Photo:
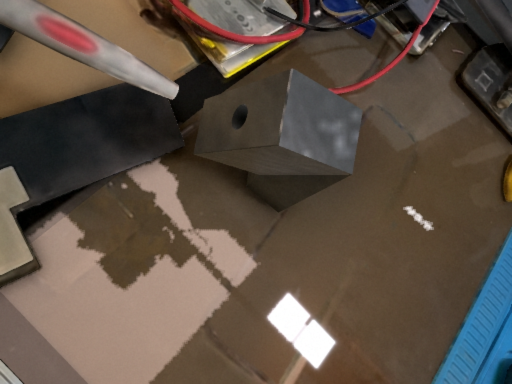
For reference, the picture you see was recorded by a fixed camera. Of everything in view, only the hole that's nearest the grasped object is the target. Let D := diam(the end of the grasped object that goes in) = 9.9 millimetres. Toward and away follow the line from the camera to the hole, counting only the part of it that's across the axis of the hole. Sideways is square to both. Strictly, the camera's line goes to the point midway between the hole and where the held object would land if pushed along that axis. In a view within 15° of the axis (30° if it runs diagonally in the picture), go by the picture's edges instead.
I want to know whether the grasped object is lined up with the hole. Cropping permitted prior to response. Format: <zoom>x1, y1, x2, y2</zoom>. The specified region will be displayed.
<zoom>60, 0, 250, 190</zoom>
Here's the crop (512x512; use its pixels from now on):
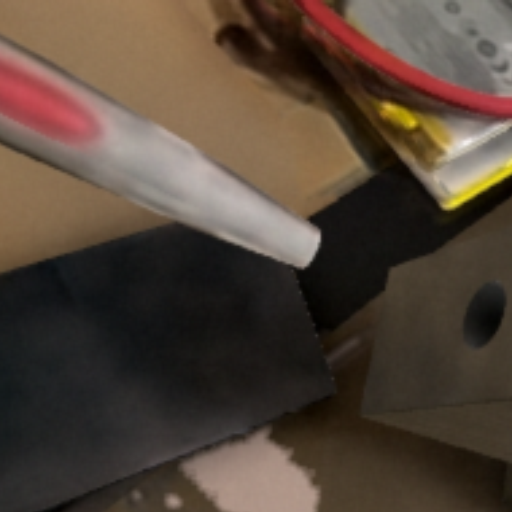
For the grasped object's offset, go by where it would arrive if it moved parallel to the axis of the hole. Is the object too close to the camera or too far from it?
Too far
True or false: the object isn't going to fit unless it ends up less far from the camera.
True
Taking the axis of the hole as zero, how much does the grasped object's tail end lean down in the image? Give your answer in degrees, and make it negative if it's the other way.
-4
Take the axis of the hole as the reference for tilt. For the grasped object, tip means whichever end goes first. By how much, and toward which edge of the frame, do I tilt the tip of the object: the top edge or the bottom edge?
4° toward the top edge
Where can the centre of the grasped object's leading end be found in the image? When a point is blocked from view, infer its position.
[309, 248]
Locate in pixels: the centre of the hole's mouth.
[483, 315]
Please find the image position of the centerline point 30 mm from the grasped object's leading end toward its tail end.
[88, 135]
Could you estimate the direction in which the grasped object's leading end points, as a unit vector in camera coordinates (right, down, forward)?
[0.74, 0.28, 0.61]
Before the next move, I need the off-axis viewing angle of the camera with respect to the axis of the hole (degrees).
59°
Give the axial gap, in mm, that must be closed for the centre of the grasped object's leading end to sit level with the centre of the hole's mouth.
27.6 mm
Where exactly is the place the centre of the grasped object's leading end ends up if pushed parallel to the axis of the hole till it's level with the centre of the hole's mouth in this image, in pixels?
[469, 315]
